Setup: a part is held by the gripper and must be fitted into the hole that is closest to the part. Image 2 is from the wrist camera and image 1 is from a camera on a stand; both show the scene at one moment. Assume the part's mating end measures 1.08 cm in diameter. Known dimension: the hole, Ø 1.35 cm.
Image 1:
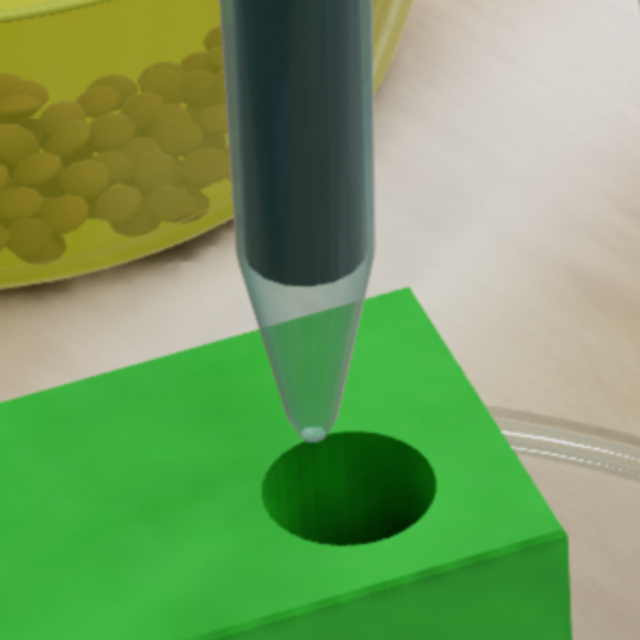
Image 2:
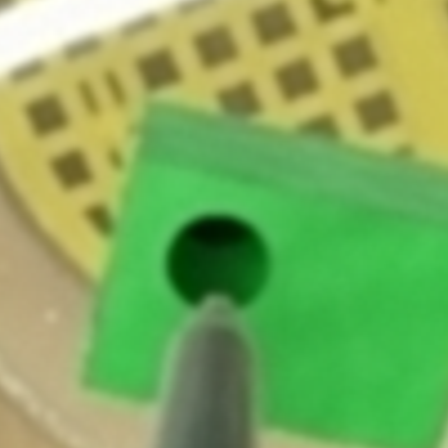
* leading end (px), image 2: (218, 304)
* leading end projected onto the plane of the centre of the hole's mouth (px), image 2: (218, 297)
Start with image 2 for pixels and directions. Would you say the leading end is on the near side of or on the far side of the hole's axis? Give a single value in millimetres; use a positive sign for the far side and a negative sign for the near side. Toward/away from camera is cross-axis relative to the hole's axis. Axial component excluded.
4.5
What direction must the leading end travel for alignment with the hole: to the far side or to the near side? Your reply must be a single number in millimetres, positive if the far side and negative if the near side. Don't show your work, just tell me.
-4.5
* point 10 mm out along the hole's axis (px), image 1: (342, 388)
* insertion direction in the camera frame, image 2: [-0.06, -0.22, 0.97]
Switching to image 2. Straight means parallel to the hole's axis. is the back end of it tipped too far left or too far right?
left
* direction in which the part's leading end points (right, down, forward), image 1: [0.05, 0.76, 0.64]
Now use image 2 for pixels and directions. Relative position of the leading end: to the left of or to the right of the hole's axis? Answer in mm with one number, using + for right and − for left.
0.1
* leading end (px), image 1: (313, 434)
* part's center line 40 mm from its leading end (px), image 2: (205, 445)
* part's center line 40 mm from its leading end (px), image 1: (296, 11)
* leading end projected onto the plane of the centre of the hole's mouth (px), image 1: (315, 458)
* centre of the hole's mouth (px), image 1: (348, 488)
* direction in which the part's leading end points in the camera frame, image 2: [-0.03, -0.22, 0.97]
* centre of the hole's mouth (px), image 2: (217, 264)
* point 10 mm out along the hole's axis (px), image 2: (217, 292)
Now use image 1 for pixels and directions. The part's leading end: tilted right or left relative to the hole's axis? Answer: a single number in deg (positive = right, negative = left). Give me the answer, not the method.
-1
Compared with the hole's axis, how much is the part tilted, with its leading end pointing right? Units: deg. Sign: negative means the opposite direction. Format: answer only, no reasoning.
-1
